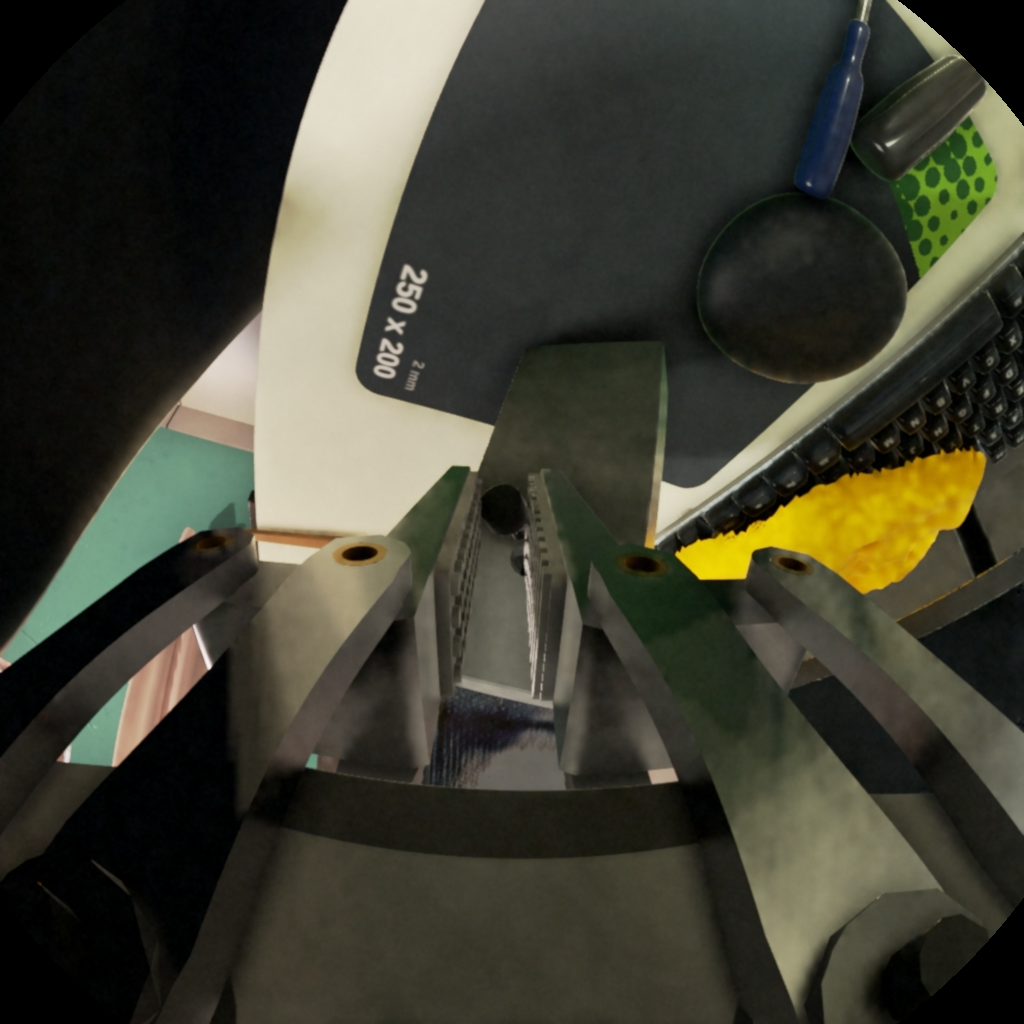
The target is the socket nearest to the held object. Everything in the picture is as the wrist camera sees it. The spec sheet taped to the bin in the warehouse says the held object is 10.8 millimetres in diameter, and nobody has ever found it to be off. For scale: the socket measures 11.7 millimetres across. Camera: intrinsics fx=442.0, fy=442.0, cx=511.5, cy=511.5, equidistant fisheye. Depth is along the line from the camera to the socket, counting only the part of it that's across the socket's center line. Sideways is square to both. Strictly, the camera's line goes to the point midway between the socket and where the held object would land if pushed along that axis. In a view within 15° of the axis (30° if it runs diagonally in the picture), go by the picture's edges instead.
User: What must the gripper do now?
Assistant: Shift the held object 4.8 mm closer to the camera. Then slide it straight in.
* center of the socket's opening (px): (531, 556)
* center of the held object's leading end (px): (519, 535)
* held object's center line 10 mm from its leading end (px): (507, 515)
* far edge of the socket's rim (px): (521, 540)
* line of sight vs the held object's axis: 36 degrees
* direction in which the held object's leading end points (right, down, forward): [0.32, 0.54, 0.78]
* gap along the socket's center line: 4.1 mm
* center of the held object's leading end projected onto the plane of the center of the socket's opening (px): (524, 542)
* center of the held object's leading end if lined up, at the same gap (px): (527, 549)
